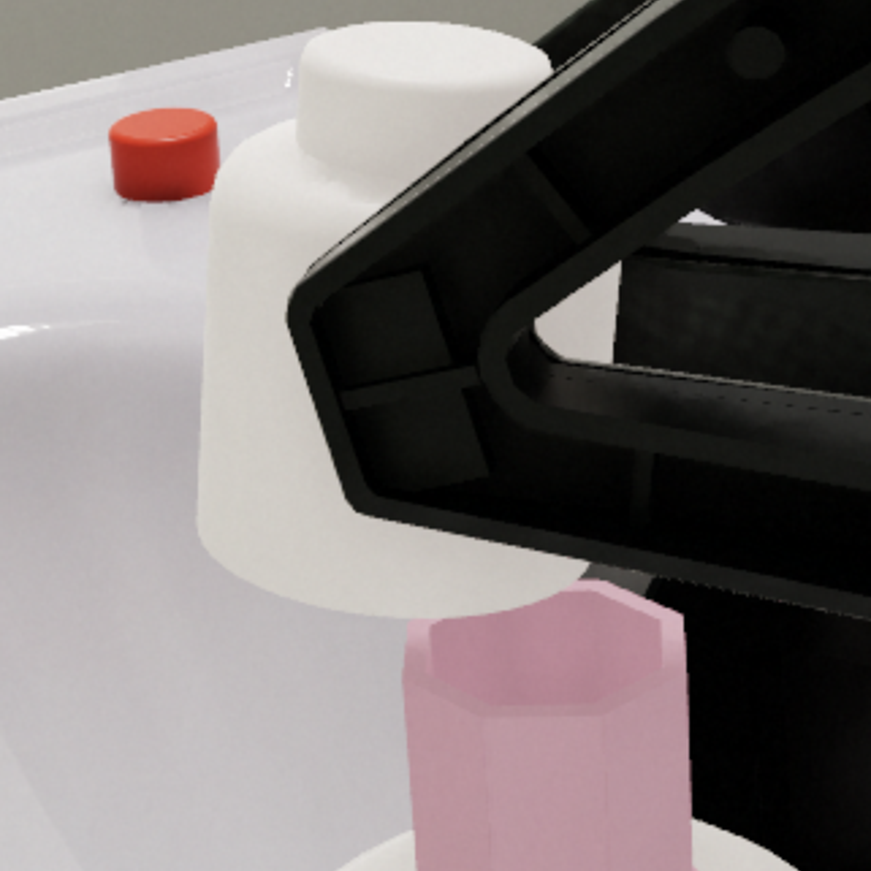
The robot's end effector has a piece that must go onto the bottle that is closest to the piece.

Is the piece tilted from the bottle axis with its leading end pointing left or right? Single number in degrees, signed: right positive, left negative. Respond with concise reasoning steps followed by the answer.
Leading end at x=394, y=530
20 mm back along its center line: x=416, y=210
If it were straight, that would be at x=372, y=216
The difference has a component of 43.7 px right
At about 17.59 px/mm, that's 43.7 / 17.59 = 2.5 mm
Its back end leans asin(2.5 / 20) = 7° that way, so its leading end points left
=> -7

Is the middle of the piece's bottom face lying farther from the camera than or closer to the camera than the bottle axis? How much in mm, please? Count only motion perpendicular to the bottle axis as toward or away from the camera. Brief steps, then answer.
Leading end at x=394, y=530, bottle at x=545, y=646
Gap along the axis ≈ 10.7 mm
Pushed straight on, it lands at x=405, y=687
Its miss has a component of 34.2 px closer to the camera
Scale that way ≈ 8.07 px/mm
Offset = 34.2 / 8.07 = 4.2 mm
=> Closer, 4.2 mm

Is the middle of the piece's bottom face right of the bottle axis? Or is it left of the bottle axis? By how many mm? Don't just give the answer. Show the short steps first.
Leading end at x=394, y=530, bottle at x=545, y=646
Gap along the axis ≈ 10.7 mm
Pushed straight on, it lands at x=405, y=687
Its miss has a component of 141.9 px left
Scale that way ≈ 16.32 px/mm
Offset = 141.9 / 16.32 = 8.7 mm
=> Left, 8.7 mm

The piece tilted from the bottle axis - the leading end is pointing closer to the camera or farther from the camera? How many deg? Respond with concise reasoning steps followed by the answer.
If it were straight, the piece would be seen about 63° from end-on
It's seen about 66° from end-on
Its back end leans 66 - 63 = 3° farther from the camera, so its leading end points closer to the camera
=> Closer, 3°

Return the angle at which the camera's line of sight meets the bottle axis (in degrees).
61°

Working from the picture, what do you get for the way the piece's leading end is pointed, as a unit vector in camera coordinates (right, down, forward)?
[-0.04, 0.93, 0.35]
